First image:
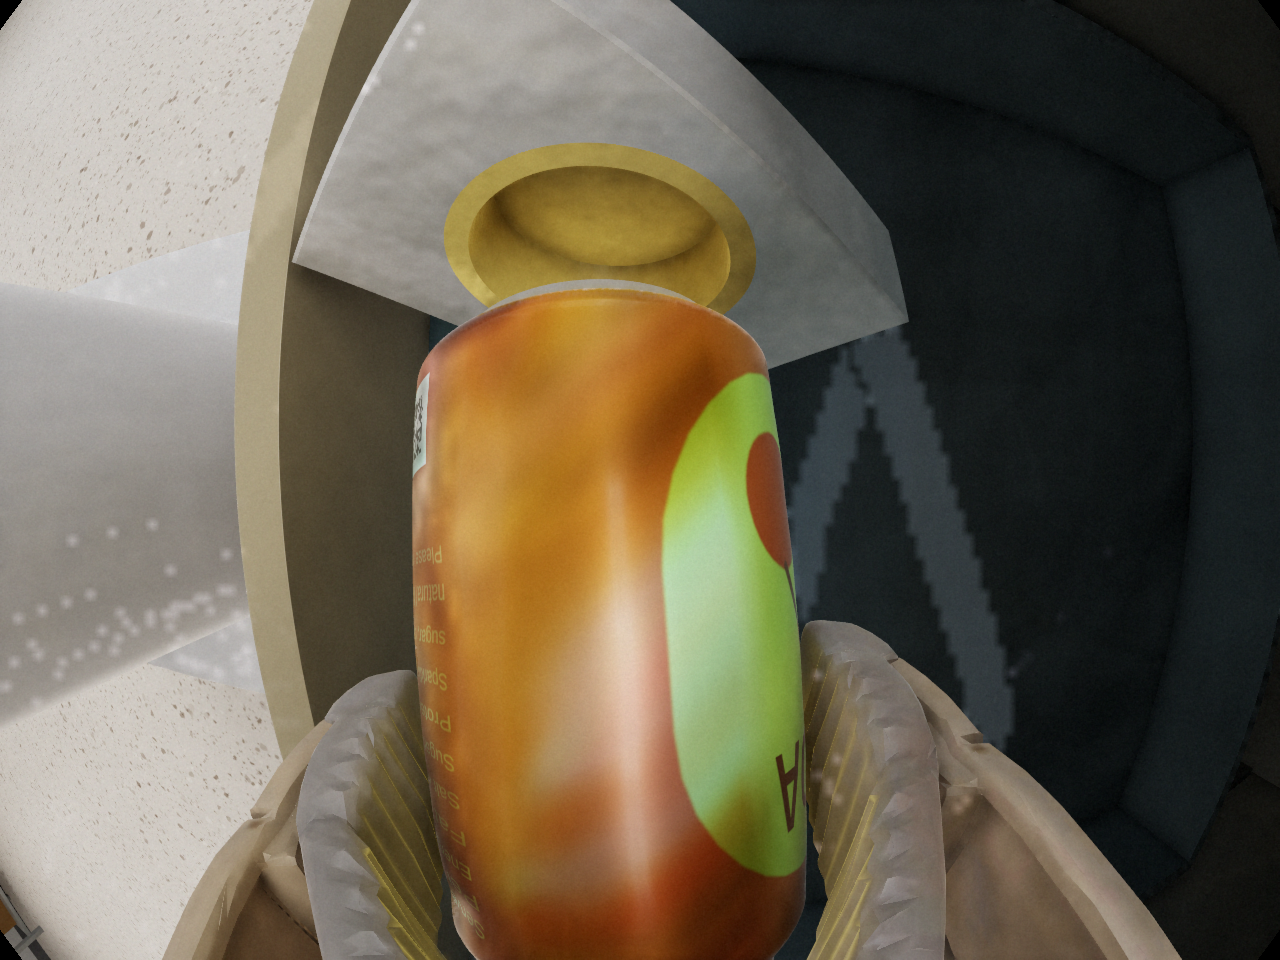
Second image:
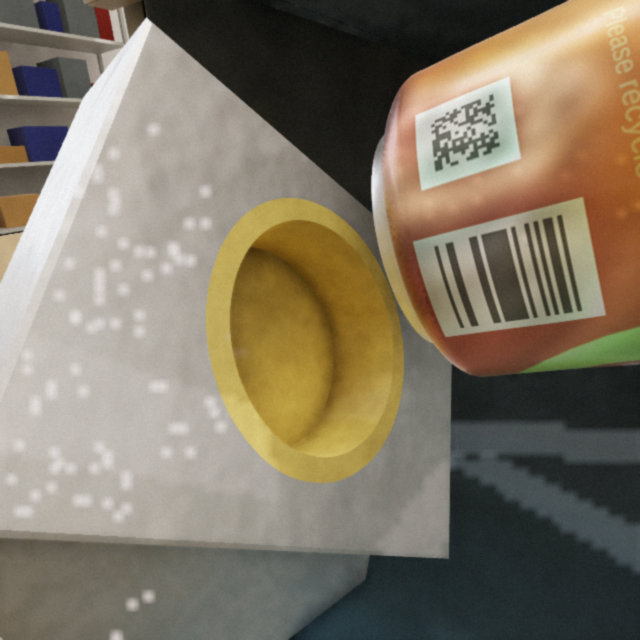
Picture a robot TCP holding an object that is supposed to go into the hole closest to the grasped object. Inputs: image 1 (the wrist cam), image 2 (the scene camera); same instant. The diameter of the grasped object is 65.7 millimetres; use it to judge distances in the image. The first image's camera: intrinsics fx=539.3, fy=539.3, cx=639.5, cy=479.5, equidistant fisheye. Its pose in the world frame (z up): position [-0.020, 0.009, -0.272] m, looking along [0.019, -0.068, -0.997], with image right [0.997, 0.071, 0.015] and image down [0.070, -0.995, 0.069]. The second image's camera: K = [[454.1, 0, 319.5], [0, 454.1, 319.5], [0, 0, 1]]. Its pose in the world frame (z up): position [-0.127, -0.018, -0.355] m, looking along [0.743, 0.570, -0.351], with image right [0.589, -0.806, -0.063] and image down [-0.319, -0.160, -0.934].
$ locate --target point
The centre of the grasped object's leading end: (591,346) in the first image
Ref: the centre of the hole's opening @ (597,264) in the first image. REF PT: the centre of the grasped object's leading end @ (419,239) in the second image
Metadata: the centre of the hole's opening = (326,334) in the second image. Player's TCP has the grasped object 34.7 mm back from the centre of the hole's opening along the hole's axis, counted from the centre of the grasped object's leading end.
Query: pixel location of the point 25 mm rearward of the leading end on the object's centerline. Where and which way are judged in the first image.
(596,470)
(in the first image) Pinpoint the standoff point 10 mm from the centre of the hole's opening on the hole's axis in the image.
(593,295)
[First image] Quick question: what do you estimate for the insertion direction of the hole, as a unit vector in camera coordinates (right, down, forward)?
[0.06, -0.96, 0.28]
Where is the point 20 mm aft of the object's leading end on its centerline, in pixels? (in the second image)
(509,215)
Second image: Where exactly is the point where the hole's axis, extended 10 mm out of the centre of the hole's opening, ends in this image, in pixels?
(354,328)
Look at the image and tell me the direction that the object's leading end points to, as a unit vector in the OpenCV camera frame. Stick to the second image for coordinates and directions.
[-0.83, 0.15, 0.54]
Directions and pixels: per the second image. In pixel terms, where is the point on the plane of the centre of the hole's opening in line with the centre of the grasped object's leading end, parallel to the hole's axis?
(311,275)
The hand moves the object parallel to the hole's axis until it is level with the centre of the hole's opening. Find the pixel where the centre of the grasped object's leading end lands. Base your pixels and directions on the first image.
(607,218)
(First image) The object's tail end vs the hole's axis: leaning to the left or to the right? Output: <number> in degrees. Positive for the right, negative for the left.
8
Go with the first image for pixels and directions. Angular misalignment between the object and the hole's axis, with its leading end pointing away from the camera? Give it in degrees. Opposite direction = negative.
-3
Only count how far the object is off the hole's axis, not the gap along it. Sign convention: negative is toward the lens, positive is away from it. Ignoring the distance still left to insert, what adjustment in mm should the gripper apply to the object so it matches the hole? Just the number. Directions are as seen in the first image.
17
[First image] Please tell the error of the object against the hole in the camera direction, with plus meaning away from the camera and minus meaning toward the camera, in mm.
-17 mm
